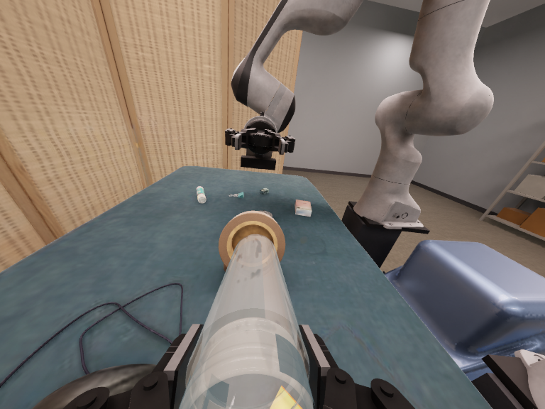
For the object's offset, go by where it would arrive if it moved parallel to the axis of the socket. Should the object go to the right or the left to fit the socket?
It should go to the left.
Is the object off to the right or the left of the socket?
It's off to the right.
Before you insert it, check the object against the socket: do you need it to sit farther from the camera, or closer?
Closer
